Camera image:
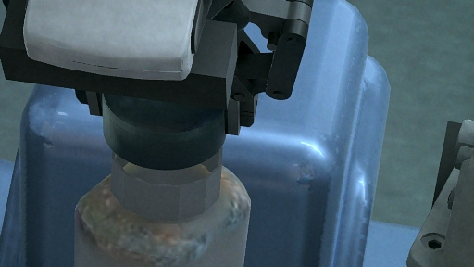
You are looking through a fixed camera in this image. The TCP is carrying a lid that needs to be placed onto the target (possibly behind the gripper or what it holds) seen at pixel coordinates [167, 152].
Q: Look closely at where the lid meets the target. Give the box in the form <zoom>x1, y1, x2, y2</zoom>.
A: <zoom>50, 30, 250, 230</zoom>
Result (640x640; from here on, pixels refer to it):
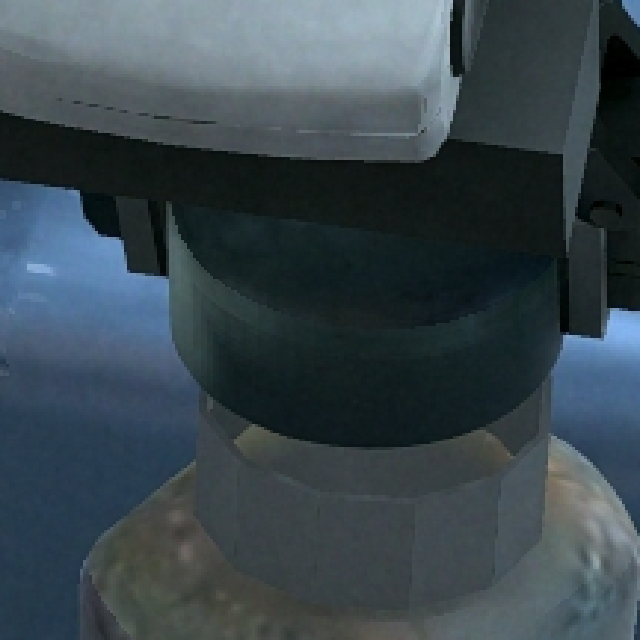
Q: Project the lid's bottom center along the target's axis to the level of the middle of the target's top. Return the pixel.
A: (365, 351)
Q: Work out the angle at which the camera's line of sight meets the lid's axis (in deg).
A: 49.6
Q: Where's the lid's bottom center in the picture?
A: (367, 318)
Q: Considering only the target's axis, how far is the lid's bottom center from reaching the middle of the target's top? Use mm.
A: 6.4 mm
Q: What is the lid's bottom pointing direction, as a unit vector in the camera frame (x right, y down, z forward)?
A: [-0.05, 0.76, 0.65]
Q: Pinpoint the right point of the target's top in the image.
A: (555, 403)
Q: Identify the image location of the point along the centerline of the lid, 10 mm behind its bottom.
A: (368, 268)
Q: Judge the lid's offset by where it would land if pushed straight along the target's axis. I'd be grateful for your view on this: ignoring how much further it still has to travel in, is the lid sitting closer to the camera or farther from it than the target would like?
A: farther
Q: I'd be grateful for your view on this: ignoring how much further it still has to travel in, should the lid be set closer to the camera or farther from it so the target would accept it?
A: closer
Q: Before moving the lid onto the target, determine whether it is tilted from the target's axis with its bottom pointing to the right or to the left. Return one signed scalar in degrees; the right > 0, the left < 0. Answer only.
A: 1.1
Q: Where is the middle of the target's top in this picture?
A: (375, 393)
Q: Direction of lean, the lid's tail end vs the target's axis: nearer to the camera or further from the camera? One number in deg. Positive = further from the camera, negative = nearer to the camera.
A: -4.3
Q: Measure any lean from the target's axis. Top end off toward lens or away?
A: toward
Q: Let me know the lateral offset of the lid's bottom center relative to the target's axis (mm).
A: 10.6
